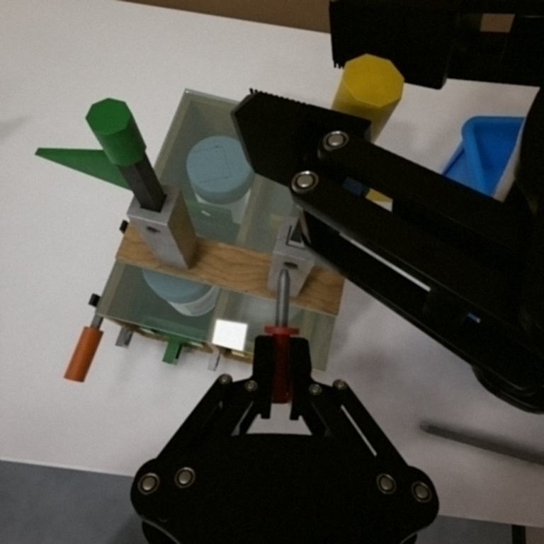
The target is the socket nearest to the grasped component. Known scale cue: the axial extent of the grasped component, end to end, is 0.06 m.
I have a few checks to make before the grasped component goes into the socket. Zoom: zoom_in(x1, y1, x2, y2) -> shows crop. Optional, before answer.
zoom_in(220, 240, 330, 350)
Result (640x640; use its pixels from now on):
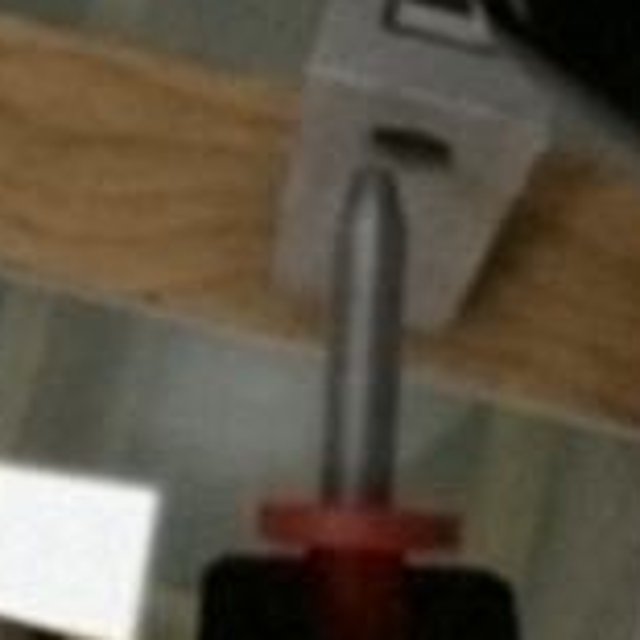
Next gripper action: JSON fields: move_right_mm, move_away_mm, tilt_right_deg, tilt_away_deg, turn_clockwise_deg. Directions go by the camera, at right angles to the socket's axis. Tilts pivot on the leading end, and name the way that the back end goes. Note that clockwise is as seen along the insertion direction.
{"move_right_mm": 2.5, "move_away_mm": 5.7, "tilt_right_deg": -11, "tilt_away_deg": -10, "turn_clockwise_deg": 0}
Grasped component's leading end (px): (374, 169)
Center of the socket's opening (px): (411, 147)
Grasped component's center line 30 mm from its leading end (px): (354, 545)
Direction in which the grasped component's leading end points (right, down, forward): [0.06, -0.99, 0.14]
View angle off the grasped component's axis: 81.5 deg
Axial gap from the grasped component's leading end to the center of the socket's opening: 5 mm
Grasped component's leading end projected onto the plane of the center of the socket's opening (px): (387, 117)
